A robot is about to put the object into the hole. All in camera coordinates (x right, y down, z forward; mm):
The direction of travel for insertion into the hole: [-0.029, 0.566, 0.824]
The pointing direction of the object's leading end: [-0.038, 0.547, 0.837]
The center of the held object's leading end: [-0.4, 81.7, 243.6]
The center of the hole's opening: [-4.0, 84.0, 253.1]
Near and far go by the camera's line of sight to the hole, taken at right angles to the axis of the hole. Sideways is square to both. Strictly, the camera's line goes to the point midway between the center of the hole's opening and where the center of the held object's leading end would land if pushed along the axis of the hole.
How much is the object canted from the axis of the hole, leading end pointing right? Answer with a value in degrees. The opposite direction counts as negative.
-1
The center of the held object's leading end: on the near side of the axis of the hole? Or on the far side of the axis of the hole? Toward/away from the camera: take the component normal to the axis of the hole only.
Near side
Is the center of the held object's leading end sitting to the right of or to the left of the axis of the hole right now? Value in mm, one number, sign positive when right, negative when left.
3.6
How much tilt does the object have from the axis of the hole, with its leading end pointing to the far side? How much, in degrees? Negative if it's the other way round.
1
